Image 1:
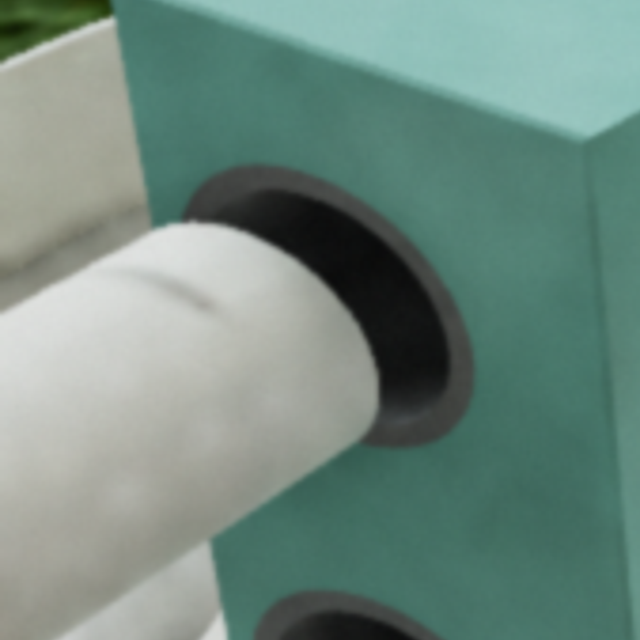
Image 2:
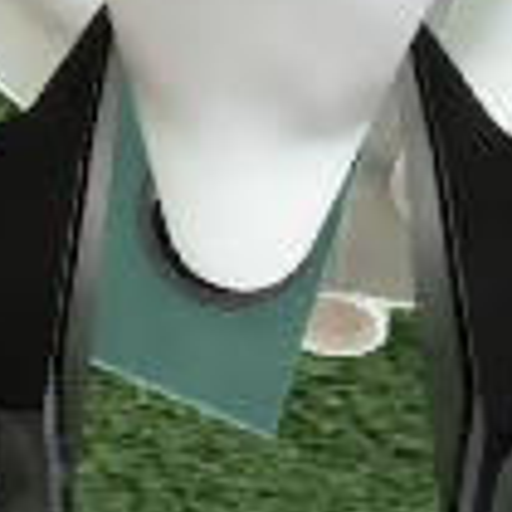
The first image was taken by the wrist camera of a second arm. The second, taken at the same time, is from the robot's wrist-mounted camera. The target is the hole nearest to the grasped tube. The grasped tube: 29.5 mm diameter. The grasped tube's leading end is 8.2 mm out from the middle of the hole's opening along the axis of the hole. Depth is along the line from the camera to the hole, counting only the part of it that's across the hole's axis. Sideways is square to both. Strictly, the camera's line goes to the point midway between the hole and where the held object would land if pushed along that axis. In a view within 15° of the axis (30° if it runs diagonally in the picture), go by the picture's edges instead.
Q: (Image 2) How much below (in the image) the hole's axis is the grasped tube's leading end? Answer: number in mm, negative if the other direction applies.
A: 0.2

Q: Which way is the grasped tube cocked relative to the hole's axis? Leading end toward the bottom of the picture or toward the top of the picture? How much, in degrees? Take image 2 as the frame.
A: Down, 0.9 deg

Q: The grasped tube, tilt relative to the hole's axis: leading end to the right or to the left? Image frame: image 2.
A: Right

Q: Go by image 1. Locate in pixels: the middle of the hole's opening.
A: (327, 310)

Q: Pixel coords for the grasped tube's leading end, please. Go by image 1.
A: (254, 340)

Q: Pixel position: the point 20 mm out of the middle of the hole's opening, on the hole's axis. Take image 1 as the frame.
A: (184, 388)

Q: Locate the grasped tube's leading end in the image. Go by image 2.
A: (241, 208)

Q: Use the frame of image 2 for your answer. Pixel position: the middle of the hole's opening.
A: (227, 212)

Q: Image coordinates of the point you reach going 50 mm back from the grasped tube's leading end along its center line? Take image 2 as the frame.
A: (244, 165)

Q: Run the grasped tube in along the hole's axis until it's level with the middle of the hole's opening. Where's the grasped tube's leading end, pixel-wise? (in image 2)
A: (238, 213)

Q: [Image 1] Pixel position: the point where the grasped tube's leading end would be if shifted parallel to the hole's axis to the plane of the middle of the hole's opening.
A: (311, 308)
